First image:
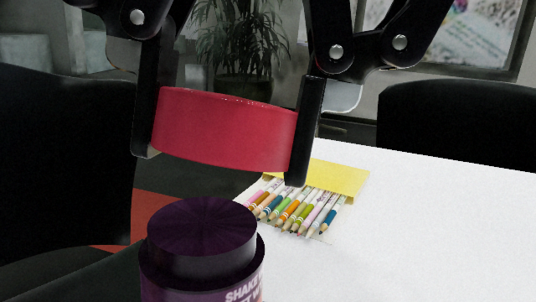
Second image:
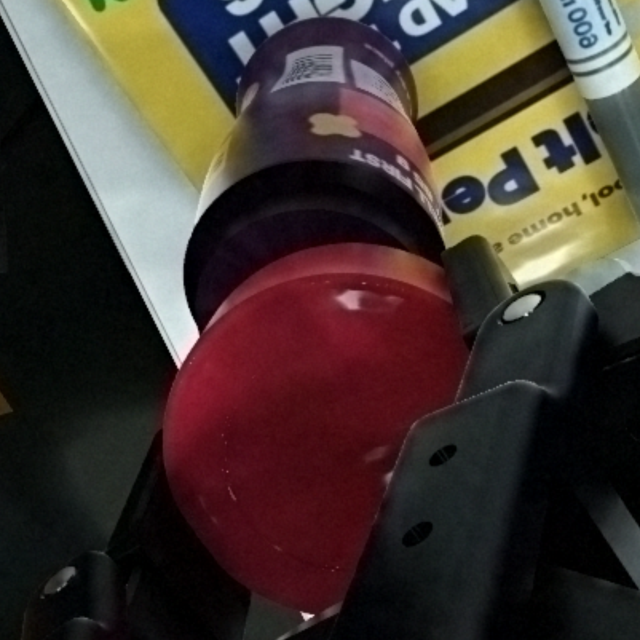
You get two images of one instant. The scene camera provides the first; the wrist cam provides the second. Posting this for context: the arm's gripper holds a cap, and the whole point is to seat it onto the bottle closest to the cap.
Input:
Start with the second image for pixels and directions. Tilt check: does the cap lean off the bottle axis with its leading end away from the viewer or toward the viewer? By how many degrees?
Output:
away, 17 deg
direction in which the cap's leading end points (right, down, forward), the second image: [0.12, -0.28, 0.95]
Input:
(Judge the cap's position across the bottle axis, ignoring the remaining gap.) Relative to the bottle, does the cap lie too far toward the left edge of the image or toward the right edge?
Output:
It lies too far toward the right edge.
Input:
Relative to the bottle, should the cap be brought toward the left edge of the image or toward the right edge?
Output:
It should be brought toward the left edge.
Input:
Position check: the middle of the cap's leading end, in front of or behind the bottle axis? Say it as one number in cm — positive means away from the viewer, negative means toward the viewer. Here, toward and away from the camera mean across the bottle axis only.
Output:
-0.30
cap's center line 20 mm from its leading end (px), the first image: (232, 100)
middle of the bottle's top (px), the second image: (313, 317)
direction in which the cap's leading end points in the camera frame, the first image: [-0.19, 0.98, 0.10]
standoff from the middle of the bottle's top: 2.93 cm
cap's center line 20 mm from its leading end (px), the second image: (344, 457)
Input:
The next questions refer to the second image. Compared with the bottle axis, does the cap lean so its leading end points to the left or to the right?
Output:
right
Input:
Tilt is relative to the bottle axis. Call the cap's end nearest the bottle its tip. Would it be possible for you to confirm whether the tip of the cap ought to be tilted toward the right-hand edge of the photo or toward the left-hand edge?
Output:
It ought to be tilted toward the left-hand edge.
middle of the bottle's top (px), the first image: (203, 222)
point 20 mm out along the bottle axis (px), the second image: (308, 383)
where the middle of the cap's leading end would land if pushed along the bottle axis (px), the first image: (221, 226)
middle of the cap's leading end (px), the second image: (352, 405)
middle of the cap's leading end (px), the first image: (222, 155)
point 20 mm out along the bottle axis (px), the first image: (203, 176)
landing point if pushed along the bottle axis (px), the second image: (352, 303)
